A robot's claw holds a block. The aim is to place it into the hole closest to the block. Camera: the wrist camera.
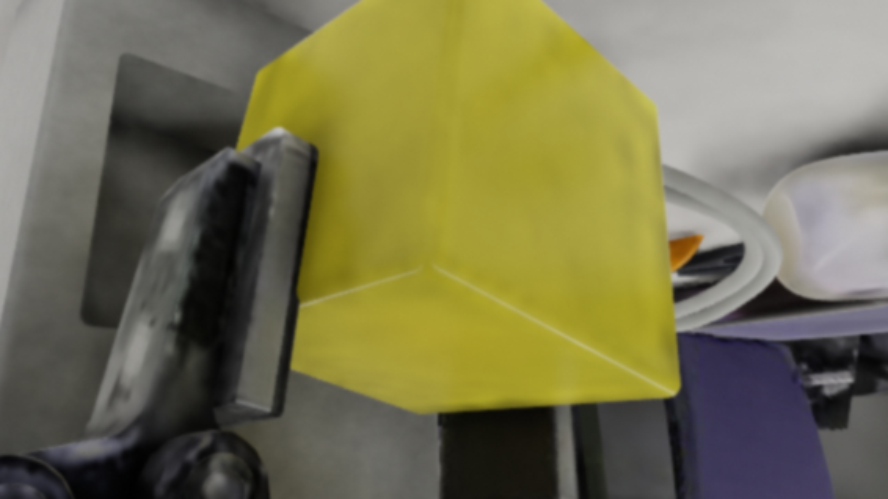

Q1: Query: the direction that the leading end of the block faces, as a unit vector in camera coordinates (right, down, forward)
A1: [-0.66, 0.30, 0.69]

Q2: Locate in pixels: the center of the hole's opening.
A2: (230, 207)

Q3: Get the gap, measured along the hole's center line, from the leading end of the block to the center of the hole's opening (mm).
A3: 18.7 mm

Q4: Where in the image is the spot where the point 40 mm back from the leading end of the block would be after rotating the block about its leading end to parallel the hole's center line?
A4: (517, 184)

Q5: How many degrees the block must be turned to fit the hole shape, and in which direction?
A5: 12° counterclockwise

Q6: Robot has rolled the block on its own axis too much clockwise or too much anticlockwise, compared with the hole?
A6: clockwise

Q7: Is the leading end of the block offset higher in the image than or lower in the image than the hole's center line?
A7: lower

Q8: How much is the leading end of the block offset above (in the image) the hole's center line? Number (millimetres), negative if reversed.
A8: -13.5

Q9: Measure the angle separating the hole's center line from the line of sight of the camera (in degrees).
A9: 35 degrees

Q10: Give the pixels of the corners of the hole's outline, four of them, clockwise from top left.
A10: (120, 50), (334, 127), (330, 352), (78, 324)

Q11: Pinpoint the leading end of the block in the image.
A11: (337, 243)

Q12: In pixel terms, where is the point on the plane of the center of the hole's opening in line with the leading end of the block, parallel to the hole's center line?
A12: (277, 262)

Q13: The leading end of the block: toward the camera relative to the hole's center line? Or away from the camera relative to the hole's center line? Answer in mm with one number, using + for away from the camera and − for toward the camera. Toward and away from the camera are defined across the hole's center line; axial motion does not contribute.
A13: 5.9
